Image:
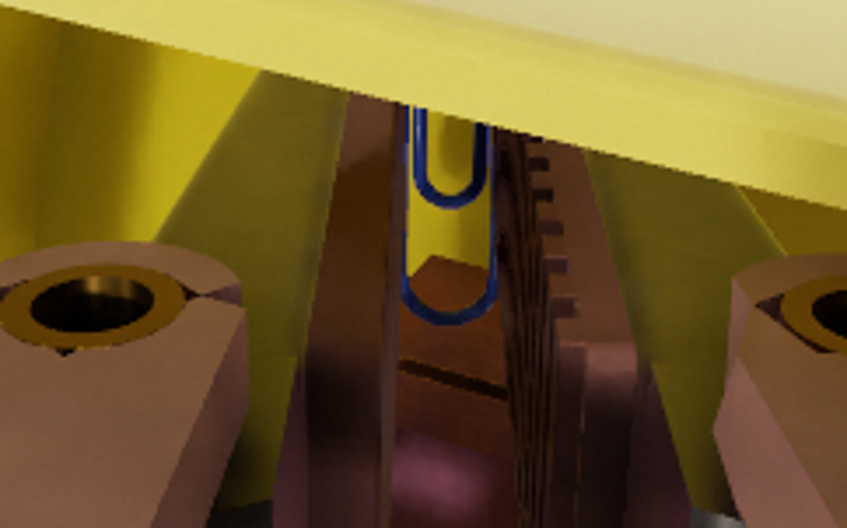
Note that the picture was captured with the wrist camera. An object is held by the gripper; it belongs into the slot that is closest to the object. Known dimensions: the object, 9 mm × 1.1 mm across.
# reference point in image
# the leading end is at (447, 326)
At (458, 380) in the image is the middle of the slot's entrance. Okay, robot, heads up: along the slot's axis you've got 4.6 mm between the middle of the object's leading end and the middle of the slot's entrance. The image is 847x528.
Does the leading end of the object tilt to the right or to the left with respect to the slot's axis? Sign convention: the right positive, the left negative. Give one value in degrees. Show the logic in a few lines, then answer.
Leading end at (447, 326)
10 mm back along its center line: (449, 202)
If it were straight, that would be at (471, 209)
The difference has a component of 23.1 px to the left
At about 12.68 px/mm, that's 23.1 / 12.68 = 1.8 mm
Its back end leans asin(1.8 / 10) = 10° that way, so its leading end points to the right
So: +10
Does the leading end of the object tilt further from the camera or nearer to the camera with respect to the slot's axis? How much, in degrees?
11 deg nearer
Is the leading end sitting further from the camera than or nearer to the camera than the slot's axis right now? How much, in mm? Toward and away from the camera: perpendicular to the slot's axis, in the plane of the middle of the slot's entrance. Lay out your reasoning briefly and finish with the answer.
Leading end at (447, 326), slot at (458, 380)
Gap along the axis ≈ 4.6 mm
Pushed straight in, it lands at (436, 377)
Its miss has a component of 1.9 px nearer to the camera
Scale that way ≈ 5.08 px/mm
Offset = 1.9 / 5.08 = 0.4 mm
So: 0.4 mm nearer
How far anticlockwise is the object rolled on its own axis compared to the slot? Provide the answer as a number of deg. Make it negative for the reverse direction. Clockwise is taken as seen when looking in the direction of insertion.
+11
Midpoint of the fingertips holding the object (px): (451, 116)
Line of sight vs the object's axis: 79 deg
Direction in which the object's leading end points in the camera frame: [-0.01, 0.99, 0.10]
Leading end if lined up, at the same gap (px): (468, 328)
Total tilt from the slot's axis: 15 deg
